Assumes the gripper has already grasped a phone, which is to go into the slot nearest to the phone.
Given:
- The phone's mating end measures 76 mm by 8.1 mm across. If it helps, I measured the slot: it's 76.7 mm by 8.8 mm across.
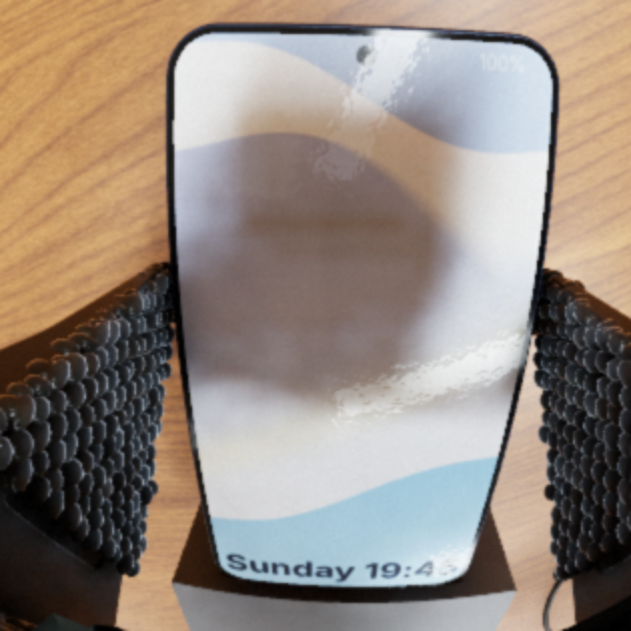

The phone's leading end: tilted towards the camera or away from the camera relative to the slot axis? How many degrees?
0 deg
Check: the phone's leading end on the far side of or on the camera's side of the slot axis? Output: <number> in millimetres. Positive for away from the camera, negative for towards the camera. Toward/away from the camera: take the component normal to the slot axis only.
-3.4
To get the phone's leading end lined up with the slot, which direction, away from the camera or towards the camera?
Away
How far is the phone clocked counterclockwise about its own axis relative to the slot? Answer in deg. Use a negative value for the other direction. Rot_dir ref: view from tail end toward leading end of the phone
0
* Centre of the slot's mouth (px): (341, 577)
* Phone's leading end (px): (341, 579)
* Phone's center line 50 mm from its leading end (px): (347, 483)
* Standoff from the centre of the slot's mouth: 4.0 mm
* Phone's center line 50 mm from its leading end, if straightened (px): (347, 482)
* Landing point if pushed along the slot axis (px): (340, 585)
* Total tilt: 0 deg
